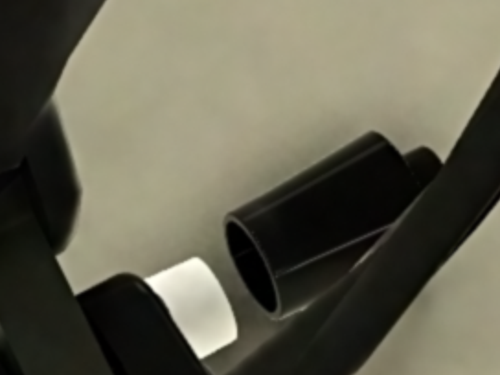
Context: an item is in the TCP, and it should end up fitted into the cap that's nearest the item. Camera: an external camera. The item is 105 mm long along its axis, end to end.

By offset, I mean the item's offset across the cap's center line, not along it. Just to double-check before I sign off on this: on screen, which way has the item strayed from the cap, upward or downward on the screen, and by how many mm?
Downward, 1.6 mm
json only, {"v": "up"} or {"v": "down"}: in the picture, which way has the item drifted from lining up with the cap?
{"v": "down"}
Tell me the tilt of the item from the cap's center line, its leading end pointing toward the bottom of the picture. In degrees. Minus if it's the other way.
0
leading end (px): (214, 299)
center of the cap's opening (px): (251, 266)
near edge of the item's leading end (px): (225, 293)
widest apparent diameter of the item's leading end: 93 px
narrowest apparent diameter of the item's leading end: 24 px
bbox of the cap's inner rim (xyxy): [226, 221, 277, 312]
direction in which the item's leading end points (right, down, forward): [0.87, -0.43, 0.25]
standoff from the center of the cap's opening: 6.3 mm
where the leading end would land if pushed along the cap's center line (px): (255, 278)
